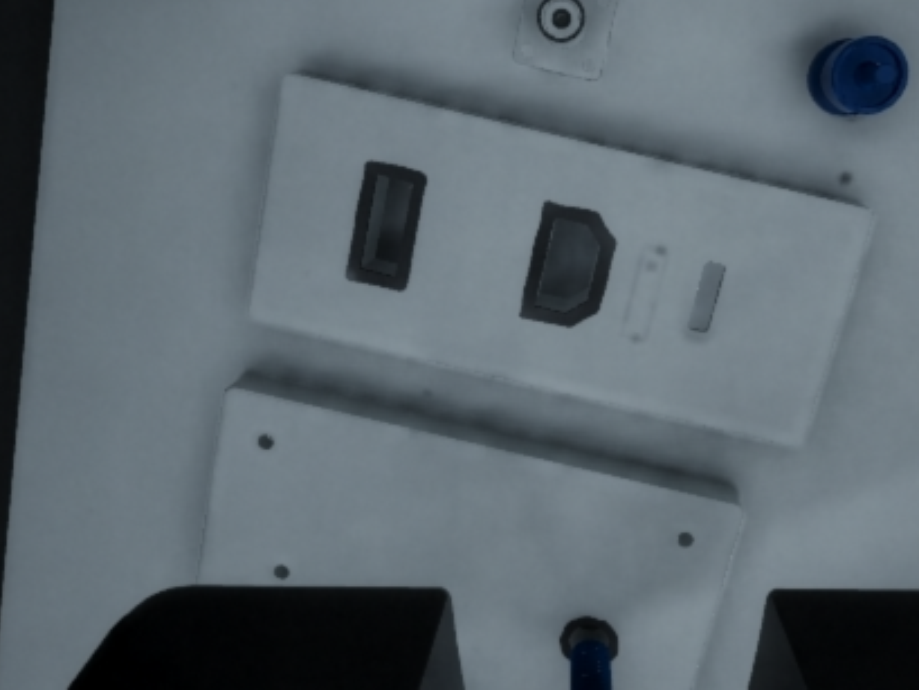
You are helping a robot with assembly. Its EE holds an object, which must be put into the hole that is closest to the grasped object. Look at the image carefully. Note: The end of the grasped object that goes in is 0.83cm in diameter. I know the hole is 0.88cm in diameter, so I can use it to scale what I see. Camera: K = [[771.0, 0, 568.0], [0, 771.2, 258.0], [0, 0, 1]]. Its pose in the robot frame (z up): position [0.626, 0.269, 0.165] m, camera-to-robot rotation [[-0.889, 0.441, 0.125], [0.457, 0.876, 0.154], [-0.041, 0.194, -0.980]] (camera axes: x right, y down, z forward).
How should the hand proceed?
Shift the object 2.0 mm away from the camera. Then push it straight in.
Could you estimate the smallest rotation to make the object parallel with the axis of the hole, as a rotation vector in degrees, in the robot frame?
[0, 2, 0]
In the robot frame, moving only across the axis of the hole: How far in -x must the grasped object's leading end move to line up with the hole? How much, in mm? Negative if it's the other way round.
-1.1
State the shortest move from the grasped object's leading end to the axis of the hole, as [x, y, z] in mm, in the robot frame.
[1.1, 1.6, 0.0]
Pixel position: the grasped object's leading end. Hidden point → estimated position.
(590, 655)
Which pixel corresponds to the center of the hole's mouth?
(589, 642)
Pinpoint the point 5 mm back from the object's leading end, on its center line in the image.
(590, 671)
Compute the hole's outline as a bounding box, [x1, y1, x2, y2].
[568, 625, 609, 660]
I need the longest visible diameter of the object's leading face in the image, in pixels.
40
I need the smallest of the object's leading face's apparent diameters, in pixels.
35
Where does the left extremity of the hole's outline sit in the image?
(568, 642)
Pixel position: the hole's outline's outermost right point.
(609, 643)
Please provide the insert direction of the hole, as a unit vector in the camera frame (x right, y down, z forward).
[0.04, -0.19, 0.98]
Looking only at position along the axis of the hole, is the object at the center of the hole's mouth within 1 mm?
no
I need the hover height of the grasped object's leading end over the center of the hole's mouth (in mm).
6.3
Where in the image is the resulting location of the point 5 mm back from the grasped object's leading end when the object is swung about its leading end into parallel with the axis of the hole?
(589, 672)
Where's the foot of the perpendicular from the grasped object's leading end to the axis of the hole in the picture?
(588, 663)
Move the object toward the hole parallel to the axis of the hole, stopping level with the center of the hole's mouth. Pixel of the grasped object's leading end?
(590, 634)
